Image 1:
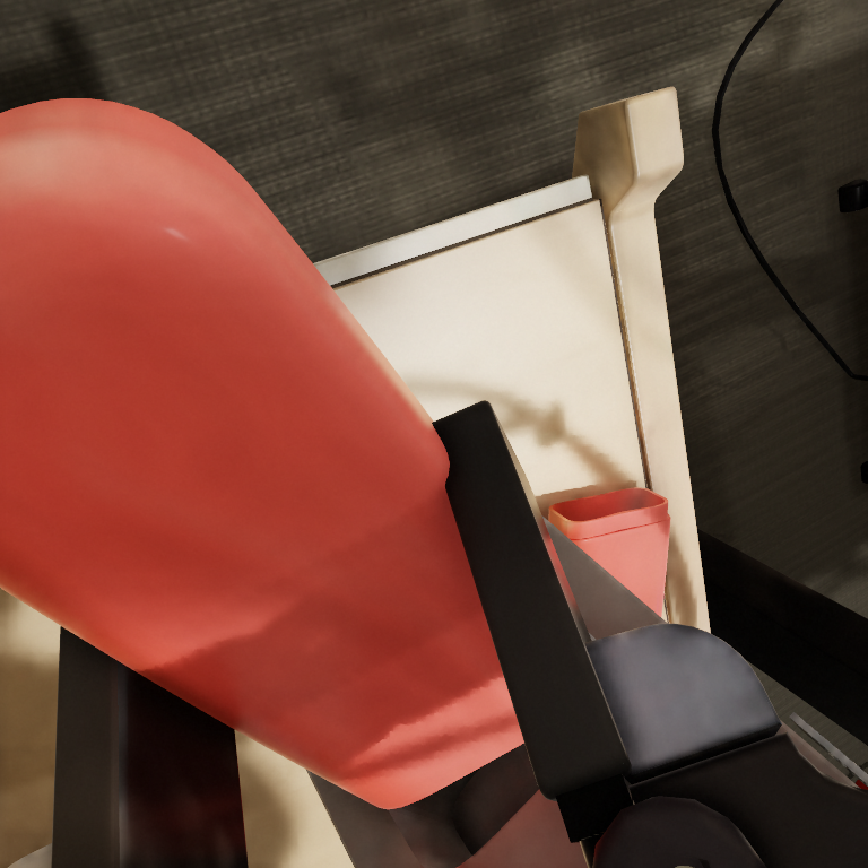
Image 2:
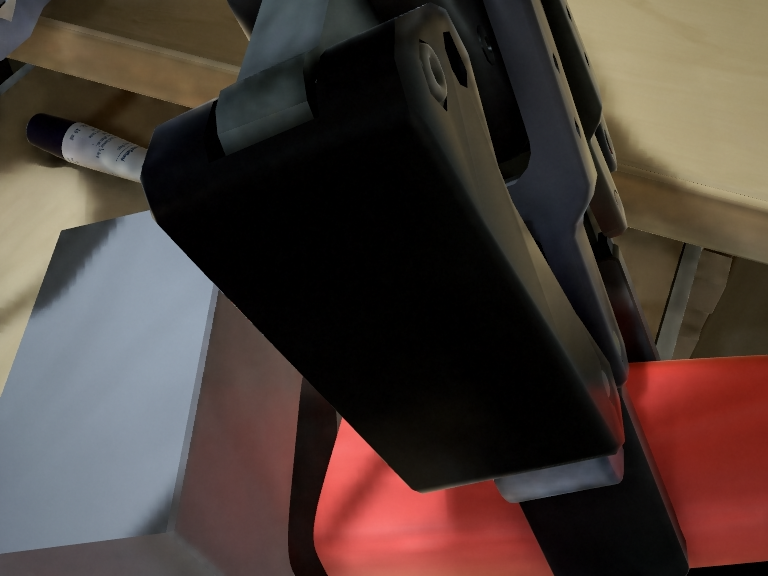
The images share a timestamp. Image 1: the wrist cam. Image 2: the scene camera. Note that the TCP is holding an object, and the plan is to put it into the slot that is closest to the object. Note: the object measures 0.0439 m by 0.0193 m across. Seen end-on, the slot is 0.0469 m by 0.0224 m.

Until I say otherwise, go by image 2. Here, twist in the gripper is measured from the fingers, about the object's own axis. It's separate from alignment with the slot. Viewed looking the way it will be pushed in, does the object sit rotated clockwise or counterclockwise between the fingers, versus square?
counterclockwise

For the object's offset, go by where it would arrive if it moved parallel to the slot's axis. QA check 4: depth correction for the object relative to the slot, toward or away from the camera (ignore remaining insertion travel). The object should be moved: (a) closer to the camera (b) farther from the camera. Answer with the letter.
a

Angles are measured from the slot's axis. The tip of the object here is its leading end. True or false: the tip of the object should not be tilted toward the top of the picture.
True

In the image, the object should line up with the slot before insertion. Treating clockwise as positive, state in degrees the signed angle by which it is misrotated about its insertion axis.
+14°

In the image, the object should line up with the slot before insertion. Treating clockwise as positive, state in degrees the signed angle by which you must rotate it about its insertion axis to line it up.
-14°

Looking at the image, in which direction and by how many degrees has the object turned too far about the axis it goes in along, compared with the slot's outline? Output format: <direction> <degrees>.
clockwise 14

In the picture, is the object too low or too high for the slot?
It's too low in the picture.

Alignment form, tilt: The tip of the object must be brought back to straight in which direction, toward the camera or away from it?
The tip must be brought back 3° toward the camera.
